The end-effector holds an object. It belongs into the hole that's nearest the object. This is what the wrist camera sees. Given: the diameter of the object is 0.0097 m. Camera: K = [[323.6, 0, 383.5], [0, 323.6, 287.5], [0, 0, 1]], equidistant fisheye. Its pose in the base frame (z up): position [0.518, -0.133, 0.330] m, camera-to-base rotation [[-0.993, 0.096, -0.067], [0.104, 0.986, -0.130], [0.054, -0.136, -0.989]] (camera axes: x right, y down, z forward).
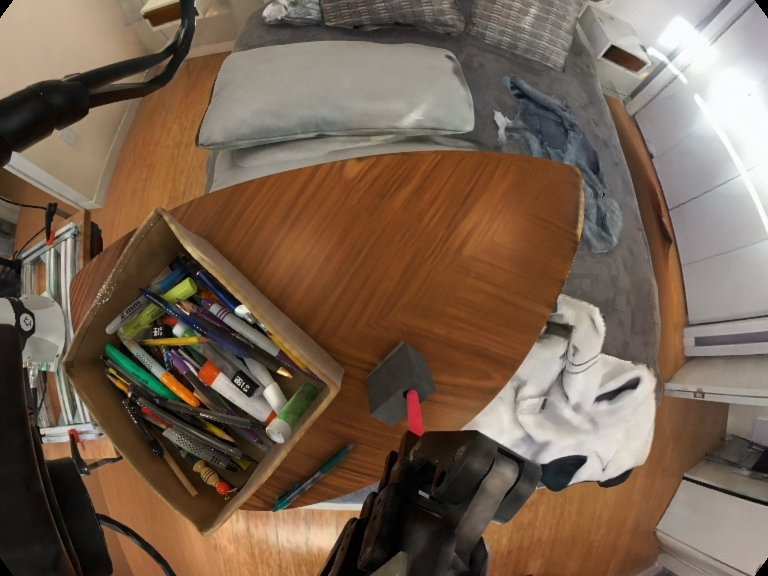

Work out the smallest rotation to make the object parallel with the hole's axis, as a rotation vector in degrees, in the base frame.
[-11, -5, 3]
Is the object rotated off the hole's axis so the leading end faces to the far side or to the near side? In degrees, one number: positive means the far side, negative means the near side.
12
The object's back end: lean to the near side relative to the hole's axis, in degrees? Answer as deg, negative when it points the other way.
12
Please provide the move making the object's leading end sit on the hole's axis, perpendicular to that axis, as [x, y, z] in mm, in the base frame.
[2.1, 3.2, -1.8]
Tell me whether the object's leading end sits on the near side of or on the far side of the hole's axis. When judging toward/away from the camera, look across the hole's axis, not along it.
near side
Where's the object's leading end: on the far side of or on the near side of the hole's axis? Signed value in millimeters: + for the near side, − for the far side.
3
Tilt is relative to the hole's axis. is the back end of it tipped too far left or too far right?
left
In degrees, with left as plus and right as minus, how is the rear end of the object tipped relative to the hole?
+4°
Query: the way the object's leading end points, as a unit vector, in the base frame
[-0.11, -0.31, -0.95]
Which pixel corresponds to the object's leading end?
(411, 393)
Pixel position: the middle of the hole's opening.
(408, 394)
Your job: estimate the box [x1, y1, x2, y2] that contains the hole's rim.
[402, 389, 415, 398]
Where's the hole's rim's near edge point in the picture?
(407, 389)
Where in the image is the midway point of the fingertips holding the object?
(409, 451)
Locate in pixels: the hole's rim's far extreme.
(410, 398)
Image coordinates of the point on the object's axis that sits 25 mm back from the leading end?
(413, 408)
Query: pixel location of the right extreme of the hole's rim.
(415, 392)
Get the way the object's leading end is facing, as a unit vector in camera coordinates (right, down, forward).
[0.02, -0.19, 0.98]
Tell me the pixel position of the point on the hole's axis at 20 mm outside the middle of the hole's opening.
(413, 410)
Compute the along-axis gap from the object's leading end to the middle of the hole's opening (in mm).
3 mm
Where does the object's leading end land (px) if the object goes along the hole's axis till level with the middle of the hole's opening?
(411, 390)
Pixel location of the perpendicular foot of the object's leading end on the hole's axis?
(409, 396)
